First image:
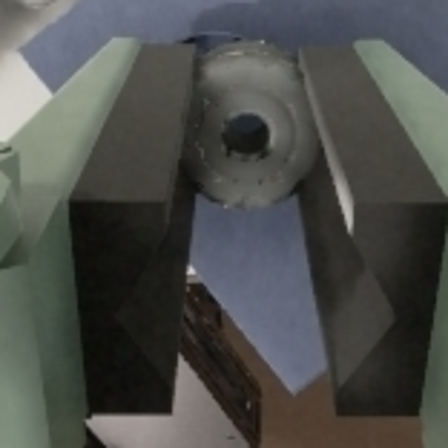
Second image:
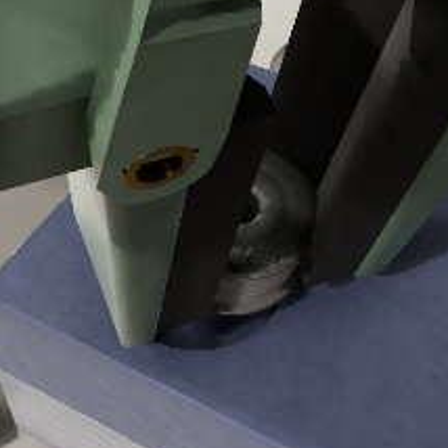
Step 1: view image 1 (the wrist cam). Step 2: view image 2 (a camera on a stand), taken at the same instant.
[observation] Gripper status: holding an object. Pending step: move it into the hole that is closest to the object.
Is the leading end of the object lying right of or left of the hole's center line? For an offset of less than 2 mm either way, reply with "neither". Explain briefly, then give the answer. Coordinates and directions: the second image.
Leading end at (228, 248), hole at (195, 279)
Gap along the axis ≈ 4.5 mm
Pushed straight in, it lands at (226, 269)
Its miss has a component of 30.7 px right
Scale that way ≈ 6.87 px/mm
Offset = 30.7 / 6.87 = 4.5 mm
Answer: Right

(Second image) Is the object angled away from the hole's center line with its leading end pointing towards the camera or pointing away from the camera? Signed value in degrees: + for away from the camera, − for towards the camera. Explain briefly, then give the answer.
If it were straight, the object would be seen about 42° from end-on
It's seen about 31° from end-on
Its rear end leans 42 - 31 = 11° towards the camera, so its leading end points away from the camera
Answer: 11

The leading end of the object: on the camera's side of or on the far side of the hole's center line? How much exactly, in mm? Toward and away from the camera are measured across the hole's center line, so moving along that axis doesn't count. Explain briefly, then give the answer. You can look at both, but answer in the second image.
Leading end at (228, 248), hole at (195, 279)
Gap along the axis ≈ 4.5 mm
Pushed straight in, it lands at (226, 269)
Its miss has a component of 12.1 px away from the camera
Scale that way ≈ 5.25 px/mm
Offset = 12.1 / 5.25 = 2.3 mm
Answer: Far side, 2.3 mm
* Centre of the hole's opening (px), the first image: (214, 113)
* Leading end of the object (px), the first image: (246, 113)
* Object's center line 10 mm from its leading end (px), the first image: (247, 131)
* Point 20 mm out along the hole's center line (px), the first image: (211, 121)
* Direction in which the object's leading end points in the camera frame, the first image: [0.01, -0.33, 0.94]
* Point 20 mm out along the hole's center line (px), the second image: (198, 181)
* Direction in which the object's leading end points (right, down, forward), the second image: [-0.02, 0.45, 0.89]
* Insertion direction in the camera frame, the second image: [0.03, 0.61, 0.79]
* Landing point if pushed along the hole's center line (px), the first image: (246, 111)

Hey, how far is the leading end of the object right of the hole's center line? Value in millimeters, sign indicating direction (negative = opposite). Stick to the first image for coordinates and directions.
5.0

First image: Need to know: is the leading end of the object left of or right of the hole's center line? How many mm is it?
Right, 5.0 mm
